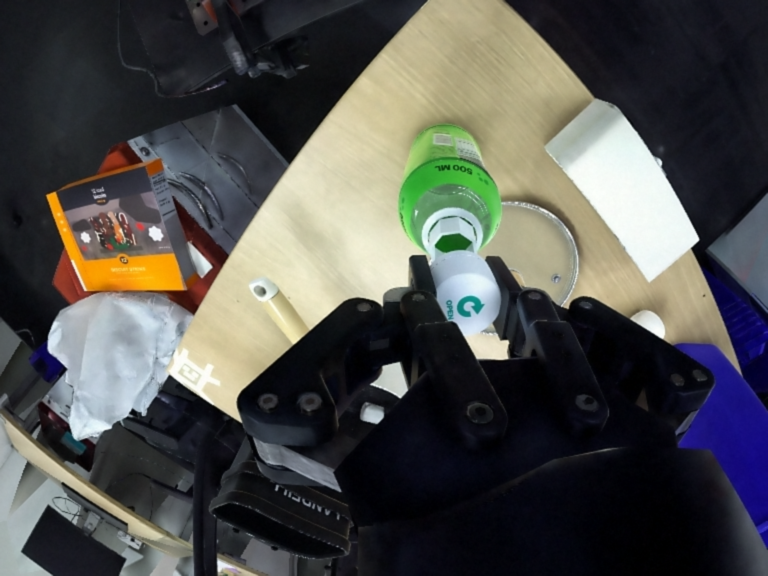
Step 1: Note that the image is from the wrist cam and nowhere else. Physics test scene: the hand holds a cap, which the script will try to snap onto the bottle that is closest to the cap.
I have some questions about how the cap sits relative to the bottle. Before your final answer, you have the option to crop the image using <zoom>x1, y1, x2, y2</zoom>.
<zoom>390, 210, 520, 340</zoom>
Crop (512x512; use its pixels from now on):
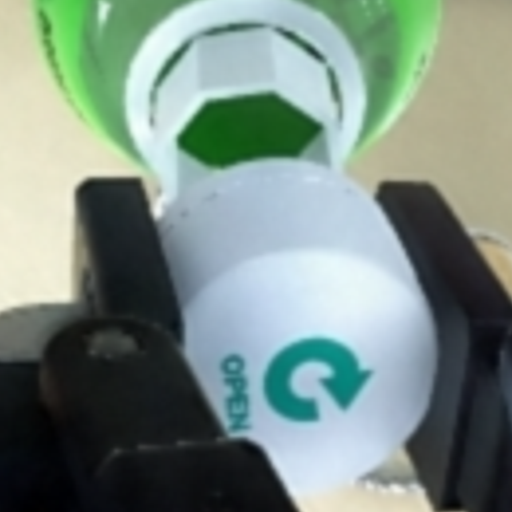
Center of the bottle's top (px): (251, 168)
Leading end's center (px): (266, 279)
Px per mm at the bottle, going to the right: 8.0
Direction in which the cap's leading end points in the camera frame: [0.00, -0.50, 0.86]
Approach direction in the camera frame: [0.12, -0.54, 0.83]
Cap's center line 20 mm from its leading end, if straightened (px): (273, 386)
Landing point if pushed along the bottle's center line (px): (258, 171)
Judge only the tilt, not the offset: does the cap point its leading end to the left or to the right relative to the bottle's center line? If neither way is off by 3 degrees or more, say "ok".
Left
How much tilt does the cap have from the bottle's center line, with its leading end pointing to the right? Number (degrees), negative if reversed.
-8
